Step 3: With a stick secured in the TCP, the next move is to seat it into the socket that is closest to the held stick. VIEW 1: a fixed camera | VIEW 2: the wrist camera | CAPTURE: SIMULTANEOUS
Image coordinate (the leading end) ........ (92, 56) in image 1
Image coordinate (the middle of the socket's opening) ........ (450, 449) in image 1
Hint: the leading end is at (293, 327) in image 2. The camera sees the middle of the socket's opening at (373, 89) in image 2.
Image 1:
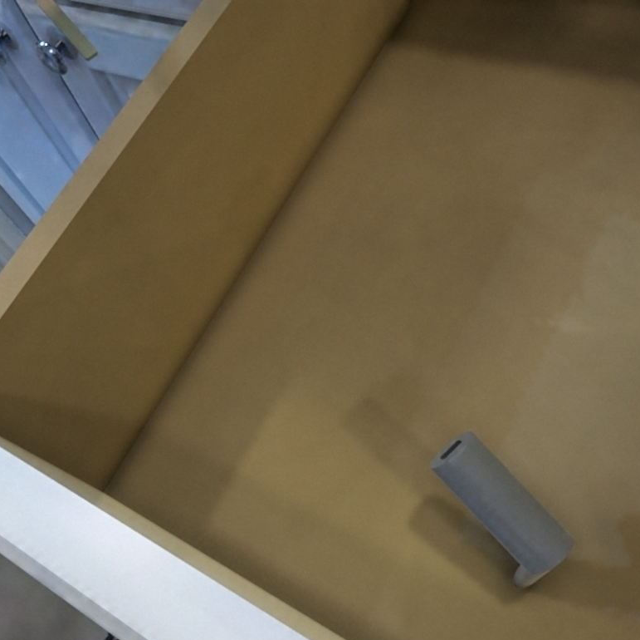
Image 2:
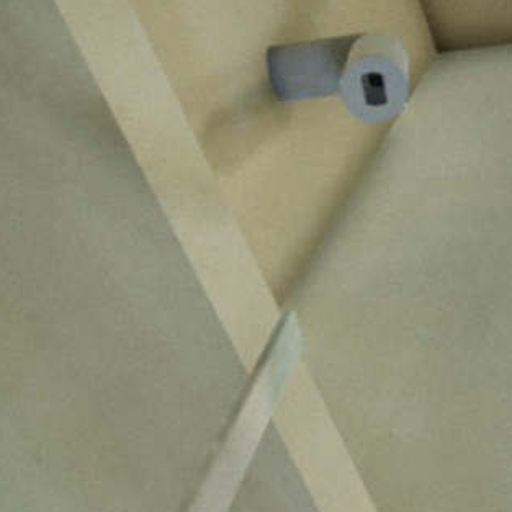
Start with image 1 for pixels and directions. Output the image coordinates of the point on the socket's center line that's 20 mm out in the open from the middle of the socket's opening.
(404, 400)
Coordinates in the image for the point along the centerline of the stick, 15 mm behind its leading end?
(64, 23)
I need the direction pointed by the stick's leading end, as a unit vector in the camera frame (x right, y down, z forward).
[0.63, 0.76, -0.12]
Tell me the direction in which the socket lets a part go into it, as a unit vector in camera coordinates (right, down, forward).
[0.68, 0.73, -0.03]
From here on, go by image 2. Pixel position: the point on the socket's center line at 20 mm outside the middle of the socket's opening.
(371, 105)
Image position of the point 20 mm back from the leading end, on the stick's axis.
(255, 392)
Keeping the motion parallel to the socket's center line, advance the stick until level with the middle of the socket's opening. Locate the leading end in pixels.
(355, 76)
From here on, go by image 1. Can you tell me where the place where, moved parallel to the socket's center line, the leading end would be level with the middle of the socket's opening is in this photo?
(455, 440)
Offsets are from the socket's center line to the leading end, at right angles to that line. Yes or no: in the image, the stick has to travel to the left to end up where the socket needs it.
Yes
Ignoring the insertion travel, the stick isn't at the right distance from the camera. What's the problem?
It's too far from the camera.
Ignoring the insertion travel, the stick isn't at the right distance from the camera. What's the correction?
Bring it closer to the camera.
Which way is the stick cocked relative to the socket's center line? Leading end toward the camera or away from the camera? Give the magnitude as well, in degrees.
6° toward
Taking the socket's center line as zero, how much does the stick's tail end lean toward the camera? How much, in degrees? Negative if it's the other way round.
-6
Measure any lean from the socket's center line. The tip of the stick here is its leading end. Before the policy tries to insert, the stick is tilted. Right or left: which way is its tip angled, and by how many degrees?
Left, 2 degrees
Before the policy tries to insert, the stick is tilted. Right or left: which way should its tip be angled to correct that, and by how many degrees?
Right, 2 degrees
